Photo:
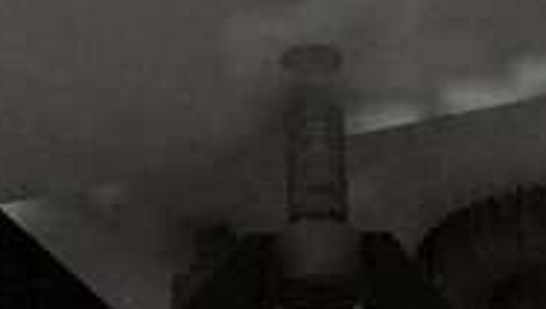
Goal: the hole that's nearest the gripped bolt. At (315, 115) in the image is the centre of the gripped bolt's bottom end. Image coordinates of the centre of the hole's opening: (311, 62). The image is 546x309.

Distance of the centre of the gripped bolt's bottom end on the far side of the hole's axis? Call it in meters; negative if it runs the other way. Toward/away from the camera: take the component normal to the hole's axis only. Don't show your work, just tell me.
0.0032

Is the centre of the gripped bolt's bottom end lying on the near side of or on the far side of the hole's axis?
far side
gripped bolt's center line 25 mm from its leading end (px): (318, 273)
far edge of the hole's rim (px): (312, 79)
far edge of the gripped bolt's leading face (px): (316, 130)
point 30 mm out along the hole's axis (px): (319, 249)
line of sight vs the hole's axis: 55.7 degrees

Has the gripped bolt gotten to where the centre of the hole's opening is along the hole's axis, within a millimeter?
no
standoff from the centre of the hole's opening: 0.0071 m
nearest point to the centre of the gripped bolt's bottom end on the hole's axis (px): (313, 103)
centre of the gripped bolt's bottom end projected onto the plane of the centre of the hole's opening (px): (313, 74)
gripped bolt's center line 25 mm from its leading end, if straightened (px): (322, 274)
